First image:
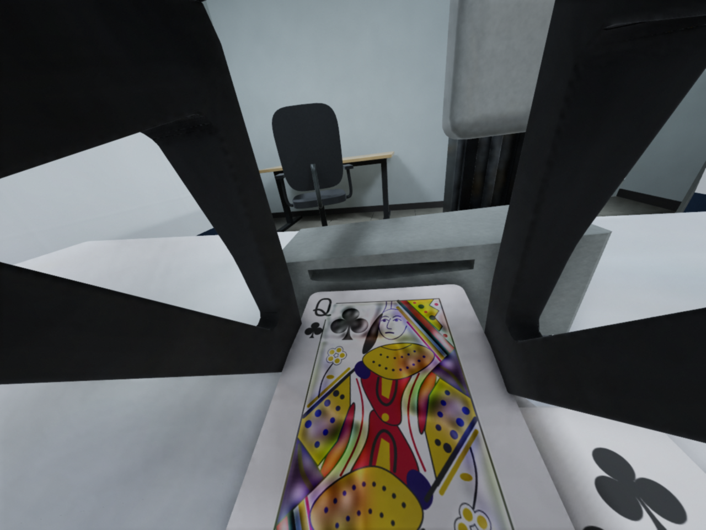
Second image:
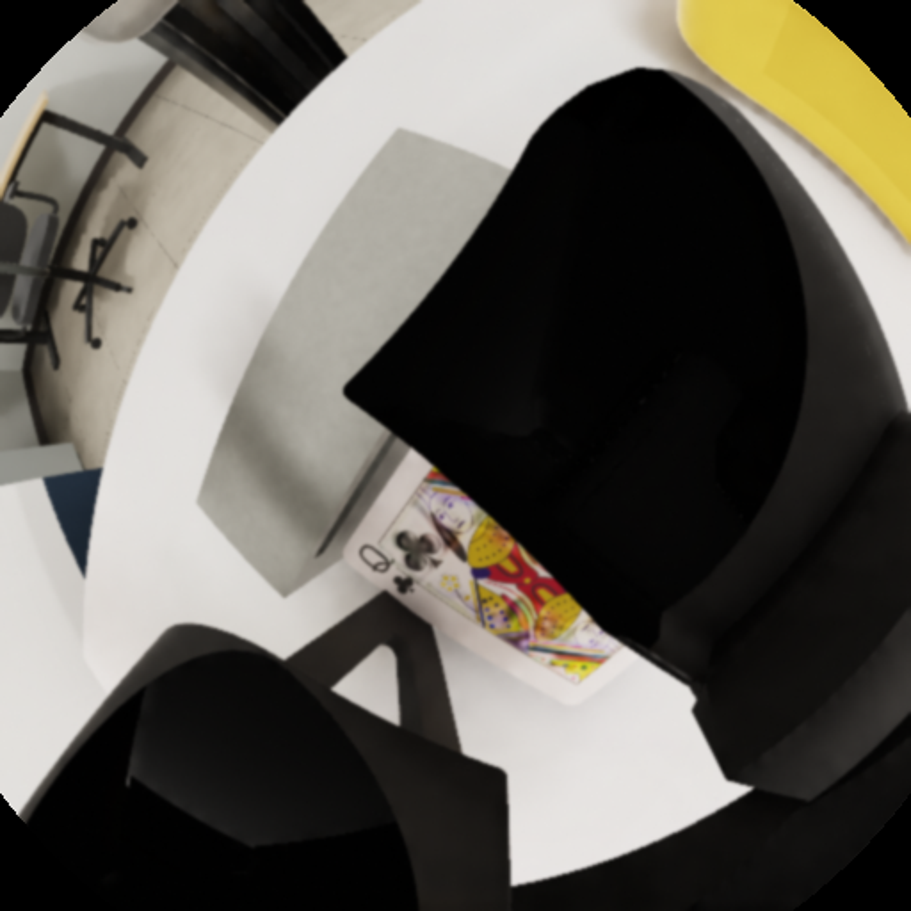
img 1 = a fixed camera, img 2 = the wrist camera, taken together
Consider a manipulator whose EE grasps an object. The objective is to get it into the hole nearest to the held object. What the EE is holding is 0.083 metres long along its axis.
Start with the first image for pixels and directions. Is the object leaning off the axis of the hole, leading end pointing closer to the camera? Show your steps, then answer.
Leading end at x=382, y=288
50 mm back along its center line: x=387, y=471
If it were straight, that would be at x=389, y=459
The difference has a component of 15.2 px farther from the camera
At about 2.54 px/mm, that's 15.2 / 2.54 = 6.0 mm
Its back end leans asin(6.0 / 50) = 7° that way, so its leading end points closer to the camera
Final answer: yes
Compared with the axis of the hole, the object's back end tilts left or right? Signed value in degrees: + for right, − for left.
-1
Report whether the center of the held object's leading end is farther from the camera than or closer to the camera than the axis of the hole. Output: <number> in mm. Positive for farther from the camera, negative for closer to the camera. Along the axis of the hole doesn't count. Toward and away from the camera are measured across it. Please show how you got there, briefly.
The first image: leading end at x=382, y=288, hole at x=387, y=272
The second image: leading end at x=390, y=479, hole at x=375, y=465
Let g be the gap along the axis, d the offset away from the first image's camera, and s the offset to the right in the first image
s ≈ -2.4 mm
In the first image it looks 5.9 mm out along the axis: 0.51 g + 0.86 d + 0.02 s = 5.9
In the second image it looks 4.8 mm out along the axis: 0.96 g + 0.25 d - 0.11 s = 4.8
Solving: g = 3.5 mm, d = 4.9 mm
Final answer: 4.9
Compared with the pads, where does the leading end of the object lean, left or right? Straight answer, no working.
left
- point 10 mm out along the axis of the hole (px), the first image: x=388, y=287
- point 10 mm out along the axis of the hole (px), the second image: x=408, y=492
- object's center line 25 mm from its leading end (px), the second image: x=473, y=541
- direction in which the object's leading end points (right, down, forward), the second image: [-0.80, -0.60, 0.01]
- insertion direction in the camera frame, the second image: [-0.79, -0.60, 0.13]
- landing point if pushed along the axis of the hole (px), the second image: x=379, y=470
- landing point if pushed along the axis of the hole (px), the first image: x=381, y=283
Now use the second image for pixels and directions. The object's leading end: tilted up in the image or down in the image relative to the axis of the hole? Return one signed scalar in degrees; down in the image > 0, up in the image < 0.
2
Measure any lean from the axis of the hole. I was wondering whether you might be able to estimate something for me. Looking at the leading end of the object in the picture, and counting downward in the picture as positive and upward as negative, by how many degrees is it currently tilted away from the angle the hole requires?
+2°
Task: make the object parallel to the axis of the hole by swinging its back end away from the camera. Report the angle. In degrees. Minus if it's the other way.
-7
